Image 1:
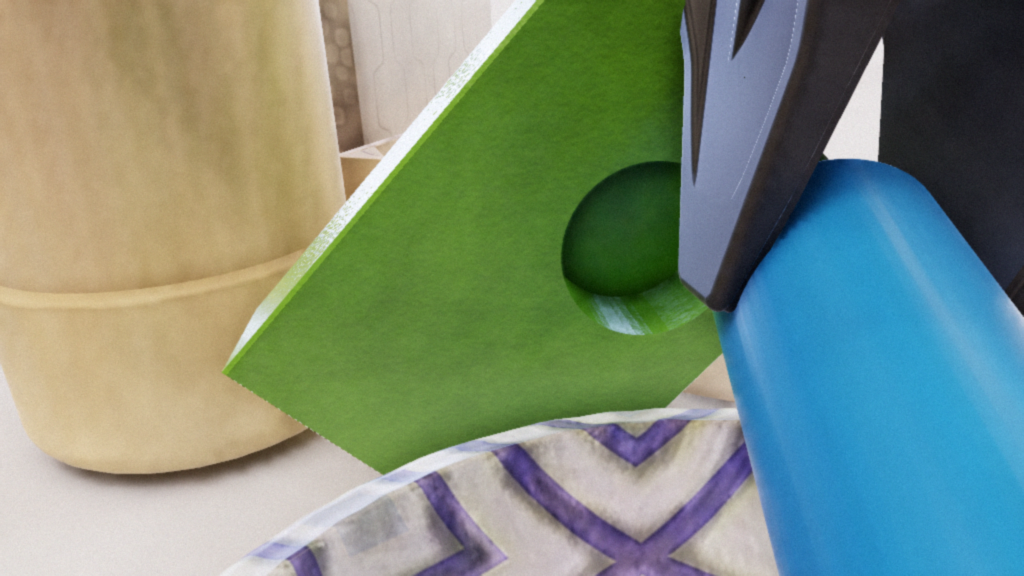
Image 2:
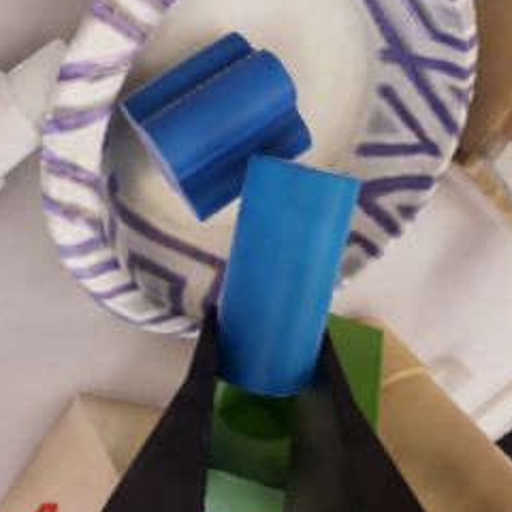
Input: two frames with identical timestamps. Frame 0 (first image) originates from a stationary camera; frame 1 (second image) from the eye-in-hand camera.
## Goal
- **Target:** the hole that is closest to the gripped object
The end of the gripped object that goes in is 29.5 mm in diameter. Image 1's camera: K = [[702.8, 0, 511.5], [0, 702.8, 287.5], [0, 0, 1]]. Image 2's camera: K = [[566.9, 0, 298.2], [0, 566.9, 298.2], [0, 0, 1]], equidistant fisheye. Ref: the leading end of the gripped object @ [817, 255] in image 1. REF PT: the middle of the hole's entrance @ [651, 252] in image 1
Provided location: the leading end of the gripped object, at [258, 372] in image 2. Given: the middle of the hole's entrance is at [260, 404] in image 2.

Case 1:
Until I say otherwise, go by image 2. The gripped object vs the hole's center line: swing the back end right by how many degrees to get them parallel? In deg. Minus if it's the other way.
5
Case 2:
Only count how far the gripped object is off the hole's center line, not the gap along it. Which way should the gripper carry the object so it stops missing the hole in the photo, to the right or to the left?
It should carry it to the right.
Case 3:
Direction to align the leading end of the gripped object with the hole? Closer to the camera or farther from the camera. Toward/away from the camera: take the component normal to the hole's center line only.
Farther
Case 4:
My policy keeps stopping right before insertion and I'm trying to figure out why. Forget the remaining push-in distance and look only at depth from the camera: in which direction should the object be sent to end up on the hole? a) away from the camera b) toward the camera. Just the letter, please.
a
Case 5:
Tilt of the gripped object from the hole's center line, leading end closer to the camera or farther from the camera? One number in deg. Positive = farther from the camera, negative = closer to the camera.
-20
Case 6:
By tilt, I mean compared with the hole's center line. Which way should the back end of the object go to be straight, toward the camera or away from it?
Toward the camera, by 20°.
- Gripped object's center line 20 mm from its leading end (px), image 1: [868, 365]
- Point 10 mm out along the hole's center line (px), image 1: [670, 272]
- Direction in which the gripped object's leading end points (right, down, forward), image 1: [0.05, -0.64, 0.76]
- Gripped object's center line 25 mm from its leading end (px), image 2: [277, 288]
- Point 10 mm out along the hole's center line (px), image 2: [267, 384]
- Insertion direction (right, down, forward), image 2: [-0.27, 0.77, 0.57]
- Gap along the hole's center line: 28.2 mm
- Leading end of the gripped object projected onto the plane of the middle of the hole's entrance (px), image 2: [238, 433]
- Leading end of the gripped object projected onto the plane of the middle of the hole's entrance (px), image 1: [730, 200]
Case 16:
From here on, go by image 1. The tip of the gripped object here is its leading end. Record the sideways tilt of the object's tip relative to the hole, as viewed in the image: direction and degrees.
Right, 9°
